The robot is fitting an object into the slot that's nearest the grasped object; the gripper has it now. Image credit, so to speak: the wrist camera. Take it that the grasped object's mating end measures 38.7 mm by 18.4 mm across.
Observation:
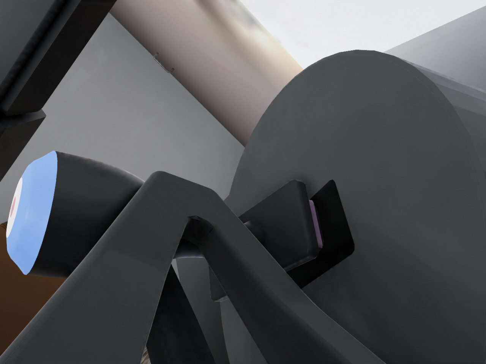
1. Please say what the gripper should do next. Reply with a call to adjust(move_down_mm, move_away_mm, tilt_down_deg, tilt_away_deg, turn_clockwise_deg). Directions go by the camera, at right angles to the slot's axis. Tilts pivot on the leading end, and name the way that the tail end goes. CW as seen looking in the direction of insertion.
adjust(-0.3, -2.7, 3, 9, -5)
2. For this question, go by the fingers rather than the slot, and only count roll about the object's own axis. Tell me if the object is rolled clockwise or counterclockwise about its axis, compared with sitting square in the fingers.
Clockwise
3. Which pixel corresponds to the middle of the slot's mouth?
(297, 250)
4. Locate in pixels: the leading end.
(275, 249)
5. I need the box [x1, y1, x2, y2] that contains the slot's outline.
[257, 176, 356, 312]
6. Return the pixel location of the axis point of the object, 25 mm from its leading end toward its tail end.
(189, 235)
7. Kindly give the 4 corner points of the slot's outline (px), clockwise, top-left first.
(257, 249), (333, 176), (356, 250), (267, 312)
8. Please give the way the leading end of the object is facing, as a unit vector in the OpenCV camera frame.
[0.81, 0.21, 0.55]
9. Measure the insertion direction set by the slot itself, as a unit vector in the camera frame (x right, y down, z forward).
[0.89, 0.15, 0.43]
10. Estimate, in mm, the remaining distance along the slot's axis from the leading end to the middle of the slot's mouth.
5 mm
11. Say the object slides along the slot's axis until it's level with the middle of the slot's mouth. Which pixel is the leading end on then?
(291, 250)
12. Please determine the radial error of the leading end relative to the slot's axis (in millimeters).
3
